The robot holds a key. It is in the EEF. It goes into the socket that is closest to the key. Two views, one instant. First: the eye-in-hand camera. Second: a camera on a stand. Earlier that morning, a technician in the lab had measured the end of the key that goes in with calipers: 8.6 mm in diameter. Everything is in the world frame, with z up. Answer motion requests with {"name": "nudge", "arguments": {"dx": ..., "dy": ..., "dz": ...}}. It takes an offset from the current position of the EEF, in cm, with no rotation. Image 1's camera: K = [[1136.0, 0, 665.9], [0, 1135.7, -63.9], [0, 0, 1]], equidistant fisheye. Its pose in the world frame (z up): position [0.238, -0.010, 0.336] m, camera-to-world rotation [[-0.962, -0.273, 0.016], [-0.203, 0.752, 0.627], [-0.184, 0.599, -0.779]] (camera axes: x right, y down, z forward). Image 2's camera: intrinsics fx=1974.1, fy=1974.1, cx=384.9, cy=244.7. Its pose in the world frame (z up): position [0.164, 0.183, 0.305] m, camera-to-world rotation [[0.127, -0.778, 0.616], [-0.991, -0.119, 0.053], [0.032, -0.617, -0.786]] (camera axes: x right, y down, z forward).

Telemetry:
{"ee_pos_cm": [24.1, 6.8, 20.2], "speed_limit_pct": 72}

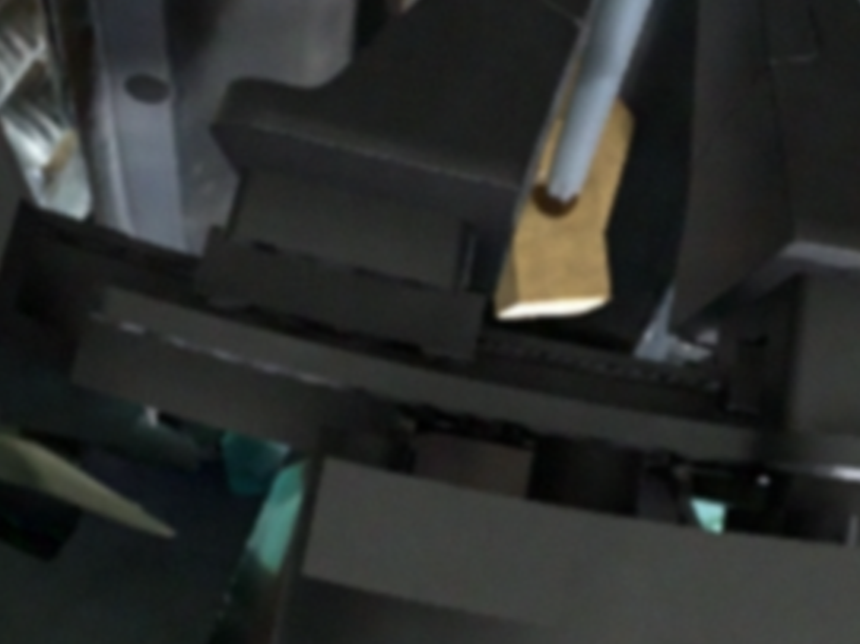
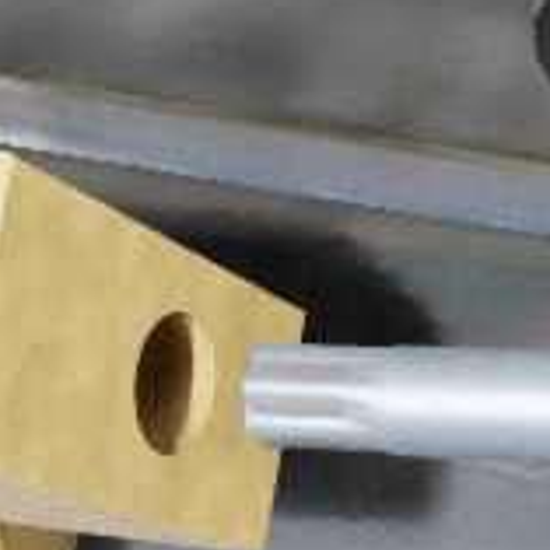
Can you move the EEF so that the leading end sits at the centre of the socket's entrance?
{"name": "nudge", "arguments": {"dx": 0.1, "dy": 0.7, "dz": -0.2}}
